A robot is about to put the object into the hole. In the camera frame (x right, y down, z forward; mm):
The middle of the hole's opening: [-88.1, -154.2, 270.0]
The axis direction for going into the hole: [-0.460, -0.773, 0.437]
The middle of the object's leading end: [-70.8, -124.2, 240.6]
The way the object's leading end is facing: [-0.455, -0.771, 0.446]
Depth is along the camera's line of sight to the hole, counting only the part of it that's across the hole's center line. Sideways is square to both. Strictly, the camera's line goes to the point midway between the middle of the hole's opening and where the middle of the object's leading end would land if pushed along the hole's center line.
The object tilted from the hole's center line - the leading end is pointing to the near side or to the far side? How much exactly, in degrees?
1° to the far side
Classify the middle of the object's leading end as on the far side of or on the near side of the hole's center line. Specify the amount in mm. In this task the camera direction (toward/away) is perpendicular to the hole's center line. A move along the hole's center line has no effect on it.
11.3 mm to the near side
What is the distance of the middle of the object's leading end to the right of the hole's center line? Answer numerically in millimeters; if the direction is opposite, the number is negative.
-0.2
